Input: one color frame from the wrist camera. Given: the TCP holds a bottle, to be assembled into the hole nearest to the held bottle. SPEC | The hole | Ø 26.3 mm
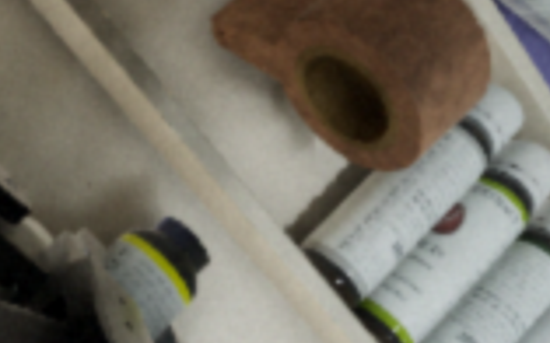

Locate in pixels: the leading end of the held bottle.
(186, 241)

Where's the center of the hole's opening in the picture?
(343, 100)

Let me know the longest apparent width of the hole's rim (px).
106 px

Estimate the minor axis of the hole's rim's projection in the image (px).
59 px

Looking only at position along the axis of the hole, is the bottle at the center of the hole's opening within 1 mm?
no

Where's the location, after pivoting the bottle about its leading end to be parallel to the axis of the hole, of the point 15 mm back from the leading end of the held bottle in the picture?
(142, 280)

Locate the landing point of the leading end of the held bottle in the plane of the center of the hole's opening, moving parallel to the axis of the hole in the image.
(328, 112)

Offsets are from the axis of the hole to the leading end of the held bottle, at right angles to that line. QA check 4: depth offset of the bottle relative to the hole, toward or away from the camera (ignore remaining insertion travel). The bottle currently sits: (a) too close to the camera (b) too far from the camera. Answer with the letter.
b

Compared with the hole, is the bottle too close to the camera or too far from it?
Too far

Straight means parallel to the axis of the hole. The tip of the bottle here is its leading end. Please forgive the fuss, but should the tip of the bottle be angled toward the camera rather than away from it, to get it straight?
Yes

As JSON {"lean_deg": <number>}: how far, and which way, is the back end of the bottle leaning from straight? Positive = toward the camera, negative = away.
{"lean_deg": 6}
